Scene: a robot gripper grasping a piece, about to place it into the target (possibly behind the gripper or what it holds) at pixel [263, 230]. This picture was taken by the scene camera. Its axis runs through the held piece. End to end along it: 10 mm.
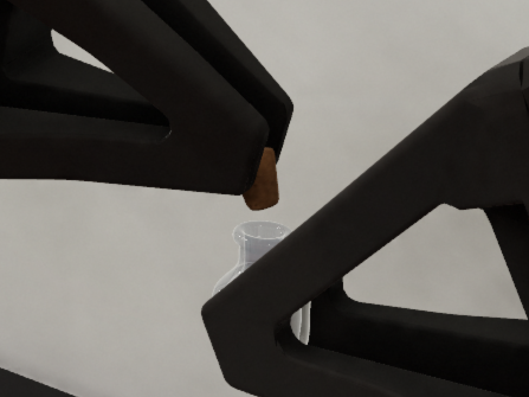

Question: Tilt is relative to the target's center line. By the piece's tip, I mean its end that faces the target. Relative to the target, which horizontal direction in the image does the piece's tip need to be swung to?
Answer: Left
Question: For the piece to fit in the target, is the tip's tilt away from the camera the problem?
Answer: No
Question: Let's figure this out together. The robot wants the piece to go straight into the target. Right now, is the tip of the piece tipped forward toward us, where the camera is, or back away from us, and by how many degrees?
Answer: Forward toward us, 10.5 degrees.
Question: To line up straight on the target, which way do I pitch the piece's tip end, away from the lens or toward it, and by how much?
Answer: Away from the lens, 10.5°
